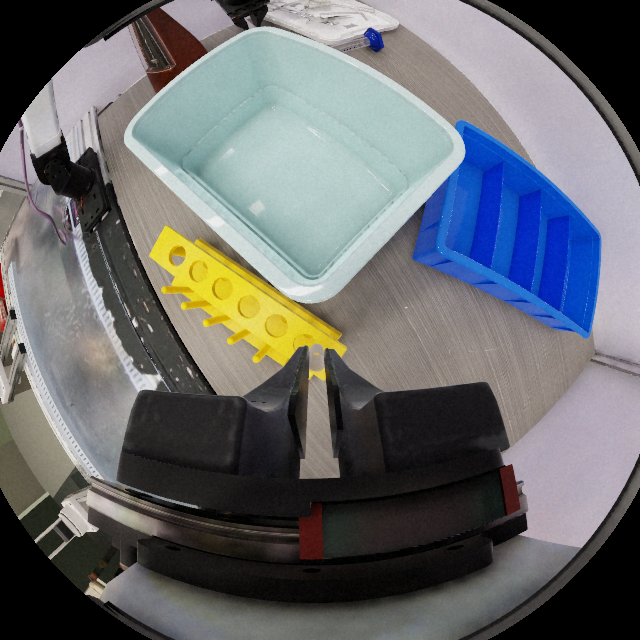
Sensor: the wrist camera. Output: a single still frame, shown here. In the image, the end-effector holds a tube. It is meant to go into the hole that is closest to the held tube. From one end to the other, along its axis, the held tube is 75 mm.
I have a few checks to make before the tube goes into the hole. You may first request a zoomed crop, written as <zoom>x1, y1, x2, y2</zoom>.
<zoom>250, 300, 350, 400</zoom>
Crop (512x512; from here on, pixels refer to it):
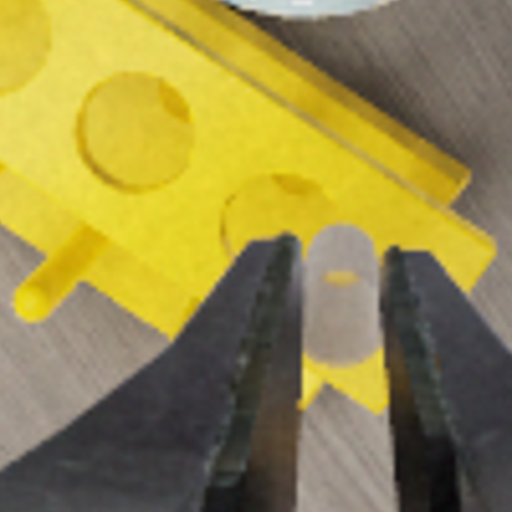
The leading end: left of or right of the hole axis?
Right
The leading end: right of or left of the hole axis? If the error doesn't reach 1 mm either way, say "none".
Right
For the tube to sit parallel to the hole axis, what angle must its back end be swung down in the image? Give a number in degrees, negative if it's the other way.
+7.6
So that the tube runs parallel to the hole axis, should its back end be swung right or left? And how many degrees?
0.6 degrees left
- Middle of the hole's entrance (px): (281, 231)
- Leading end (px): (342, 253)
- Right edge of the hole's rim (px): (341, 232)
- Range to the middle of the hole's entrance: 23.1 cm
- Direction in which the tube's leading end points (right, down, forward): [-0.01, 0.02, 1.00]
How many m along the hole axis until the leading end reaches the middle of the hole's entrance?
Unclear when looking along the axis: probably 0.0000 to 0.0210 m. A look from the side would settle it.
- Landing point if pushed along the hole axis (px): (342, 241)
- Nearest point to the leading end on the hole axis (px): (278, 243)
